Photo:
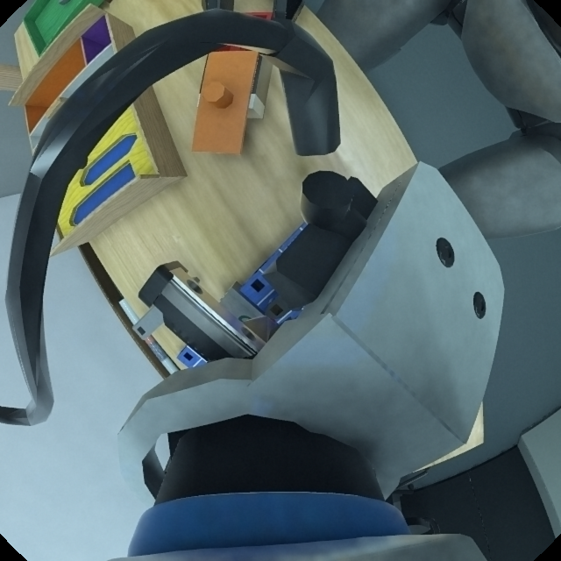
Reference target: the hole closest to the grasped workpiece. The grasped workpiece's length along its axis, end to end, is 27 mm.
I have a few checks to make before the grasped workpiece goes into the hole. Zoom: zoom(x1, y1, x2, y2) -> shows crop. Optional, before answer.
zoom(240, 270, 340, 370)
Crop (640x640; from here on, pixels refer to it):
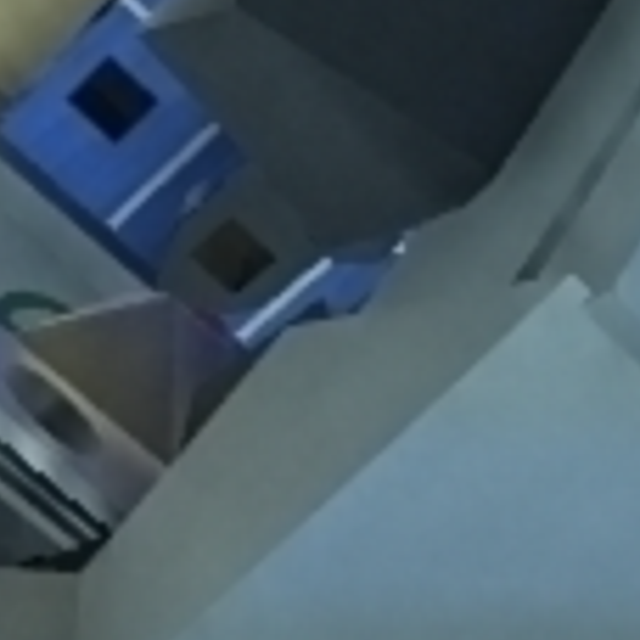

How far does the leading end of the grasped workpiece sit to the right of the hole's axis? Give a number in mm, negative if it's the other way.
-0.7
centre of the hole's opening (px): (232, 256)
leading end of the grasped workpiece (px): (205, 326)
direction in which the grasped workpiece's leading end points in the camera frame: [0.08, -0.30, 0.95]
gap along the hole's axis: 20.3 mm
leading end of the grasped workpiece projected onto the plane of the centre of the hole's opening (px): (232, 237)
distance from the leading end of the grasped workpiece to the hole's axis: 2.5 mm
